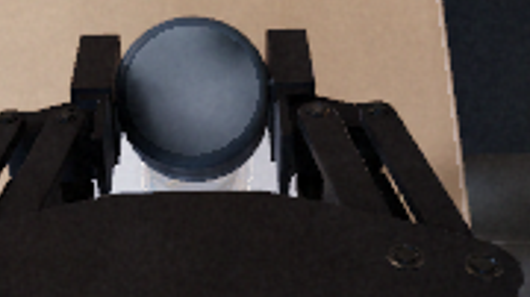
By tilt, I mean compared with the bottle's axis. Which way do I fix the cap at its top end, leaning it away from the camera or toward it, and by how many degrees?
Away from the camera, 6°
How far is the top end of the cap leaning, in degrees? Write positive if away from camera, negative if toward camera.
-6°
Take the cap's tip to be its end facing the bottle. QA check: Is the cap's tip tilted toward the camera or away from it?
The tip is tilted 6° away from the camera.
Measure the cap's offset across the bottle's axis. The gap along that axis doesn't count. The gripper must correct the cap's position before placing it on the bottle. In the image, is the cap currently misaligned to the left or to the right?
To the right
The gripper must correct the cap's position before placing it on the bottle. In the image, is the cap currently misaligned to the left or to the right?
To the right
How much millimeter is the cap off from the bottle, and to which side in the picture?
1.9 mm to the right
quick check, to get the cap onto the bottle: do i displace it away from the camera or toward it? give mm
away from the camera, 7.6 mm
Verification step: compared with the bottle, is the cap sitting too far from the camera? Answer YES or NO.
NO
